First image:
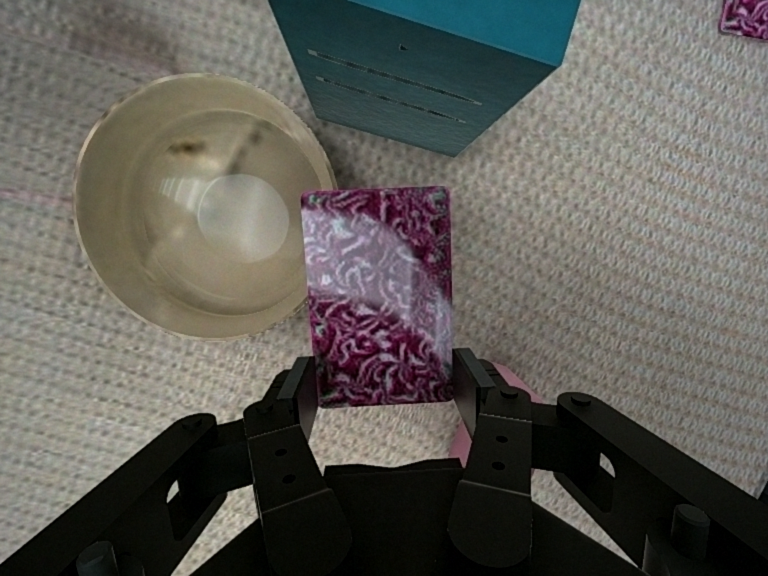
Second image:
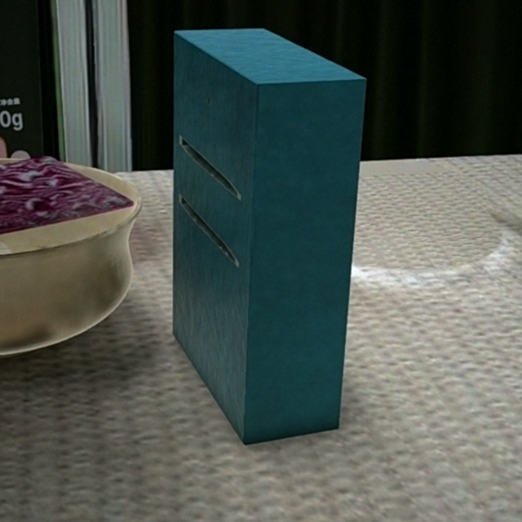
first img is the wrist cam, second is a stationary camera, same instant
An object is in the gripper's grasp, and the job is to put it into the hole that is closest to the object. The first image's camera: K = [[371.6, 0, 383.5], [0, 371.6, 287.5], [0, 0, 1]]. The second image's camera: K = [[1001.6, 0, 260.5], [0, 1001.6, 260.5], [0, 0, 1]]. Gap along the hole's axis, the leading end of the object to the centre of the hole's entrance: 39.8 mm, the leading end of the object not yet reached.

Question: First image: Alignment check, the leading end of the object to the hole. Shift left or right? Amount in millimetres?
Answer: 2.4 mm left
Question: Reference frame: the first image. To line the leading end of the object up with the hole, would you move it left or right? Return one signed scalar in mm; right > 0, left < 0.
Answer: -2.4
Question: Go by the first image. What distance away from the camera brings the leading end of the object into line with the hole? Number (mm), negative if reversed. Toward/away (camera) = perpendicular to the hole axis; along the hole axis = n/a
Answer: -0.2
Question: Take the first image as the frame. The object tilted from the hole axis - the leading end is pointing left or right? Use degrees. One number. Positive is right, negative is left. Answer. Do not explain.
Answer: -17
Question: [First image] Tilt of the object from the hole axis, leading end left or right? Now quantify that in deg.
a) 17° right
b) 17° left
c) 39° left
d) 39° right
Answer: b
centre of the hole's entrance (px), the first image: (396, 78)
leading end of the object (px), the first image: (375, 188)
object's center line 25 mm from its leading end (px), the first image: (378, 254)
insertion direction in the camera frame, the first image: [0.25, -0.96, -0.12]
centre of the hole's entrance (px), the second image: (207, 166)
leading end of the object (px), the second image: (90, 178)
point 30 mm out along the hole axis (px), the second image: (119, 173)
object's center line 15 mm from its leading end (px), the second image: (48, 186)
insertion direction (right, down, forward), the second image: [0.93, -0.10, 0.34]
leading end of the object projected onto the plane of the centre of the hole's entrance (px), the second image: (209, 169)
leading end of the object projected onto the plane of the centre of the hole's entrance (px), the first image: (402, 80)
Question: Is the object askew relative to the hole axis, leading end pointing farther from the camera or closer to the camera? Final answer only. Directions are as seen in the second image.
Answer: farther
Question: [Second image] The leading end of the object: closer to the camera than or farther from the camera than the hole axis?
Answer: closer
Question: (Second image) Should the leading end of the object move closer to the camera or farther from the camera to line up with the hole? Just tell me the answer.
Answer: farther
